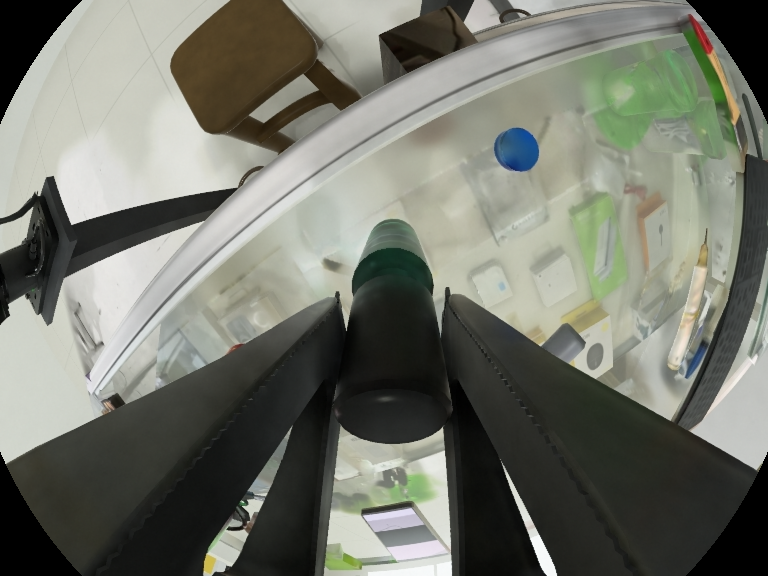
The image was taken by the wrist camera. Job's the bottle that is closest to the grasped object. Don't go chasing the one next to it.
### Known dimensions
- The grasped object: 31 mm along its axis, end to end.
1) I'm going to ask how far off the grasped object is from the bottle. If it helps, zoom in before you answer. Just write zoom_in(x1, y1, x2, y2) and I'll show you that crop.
zoom_in(230, 170, 520, 460)
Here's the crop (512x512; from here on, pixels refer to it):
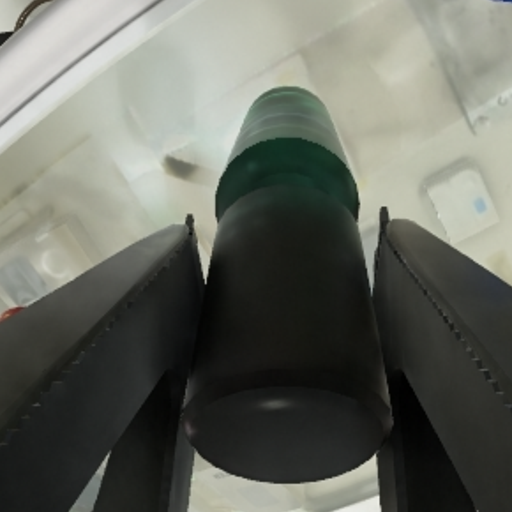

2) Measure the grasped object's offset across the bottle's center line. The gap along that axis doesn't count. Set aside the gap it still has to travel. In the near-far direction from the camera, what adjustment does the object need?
Move it farther from the camera.

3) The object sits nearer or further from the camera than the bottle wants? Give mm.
Nearer, 5 mm.

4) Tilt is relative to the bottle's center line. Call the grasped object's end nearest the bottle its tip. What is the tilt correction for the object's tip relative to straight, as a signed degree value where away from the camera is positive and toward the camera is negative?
+11°

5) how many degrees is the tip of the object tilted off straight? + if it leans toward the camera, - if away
+11°
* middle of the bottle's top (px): x=287, y=222
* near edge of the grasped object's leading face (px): x=288, y=183
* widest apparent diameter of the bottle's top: 111 px
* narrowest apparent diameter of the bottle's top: 101 px
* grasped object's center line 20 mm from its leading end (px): x=287, y=355
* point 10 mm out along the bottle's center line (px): x=286, y=246
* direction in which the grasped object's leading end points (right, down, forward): [0.03, -0.55, 0.84]
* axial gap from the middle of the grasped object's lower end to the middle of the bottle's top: 0.020 m
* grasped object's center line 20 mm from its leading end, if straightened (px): x=286, y=329
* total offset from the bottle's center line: 0.005 m
